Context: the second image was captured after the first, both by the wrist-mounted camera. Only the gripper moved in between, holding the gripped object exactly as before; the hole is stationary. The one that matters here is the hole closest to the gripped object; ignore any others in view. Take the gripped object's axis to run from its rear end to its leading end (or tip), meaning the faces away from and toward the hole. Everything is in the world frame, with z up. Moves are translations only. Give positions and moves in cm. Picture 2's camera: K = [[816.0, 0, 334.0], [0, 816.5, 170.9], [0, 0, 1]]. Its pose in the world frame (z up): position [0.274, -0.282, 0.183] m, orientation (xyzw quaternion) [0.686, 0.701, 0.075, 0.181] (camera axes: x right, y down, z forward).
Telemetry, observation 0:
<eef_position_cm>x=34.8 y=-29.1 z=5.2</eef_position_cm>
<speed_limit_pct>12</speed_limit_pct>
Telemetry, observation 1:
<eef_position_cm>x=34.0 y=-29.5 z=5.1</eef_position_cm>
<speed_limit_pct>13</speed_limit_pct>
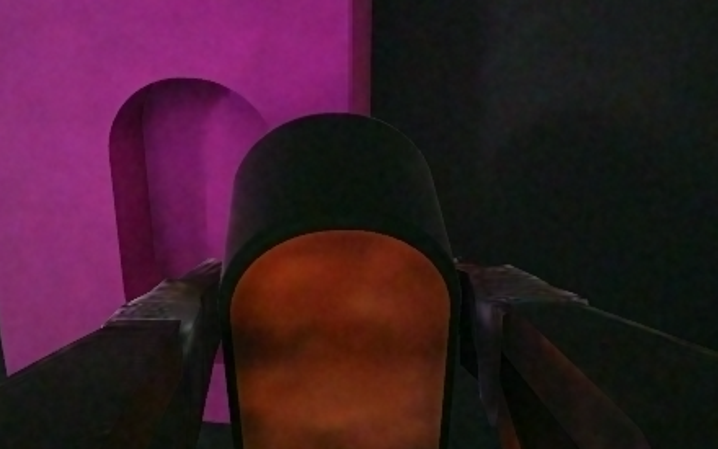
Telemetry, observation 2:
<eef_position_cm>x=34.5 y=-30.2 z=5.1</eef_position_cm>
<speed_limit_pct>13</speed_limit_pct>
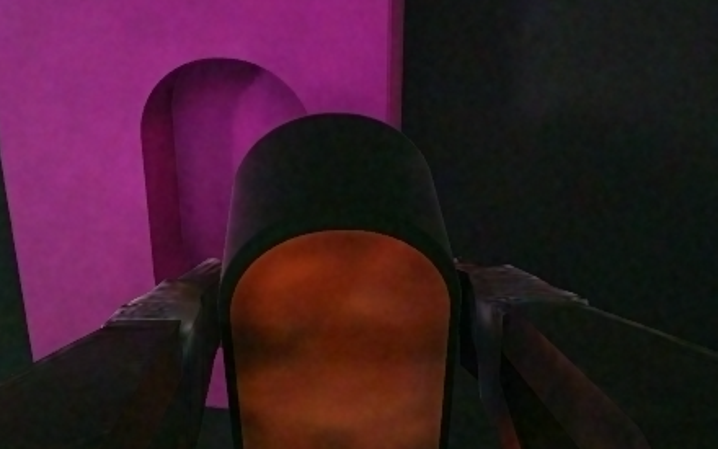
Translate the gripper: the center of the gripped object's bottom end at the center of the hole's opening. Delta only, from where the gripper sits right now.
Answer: x=-0.1 y=-2.6 z=-1.9
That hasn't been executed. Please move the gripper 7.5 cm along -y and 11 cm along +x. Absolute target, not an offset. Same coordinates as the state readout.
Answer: x=45.5 y=-37.7 z=5.1
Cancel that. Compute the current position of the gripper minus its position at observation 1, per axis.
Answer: x=0.5 y=-0.7 z=0.0
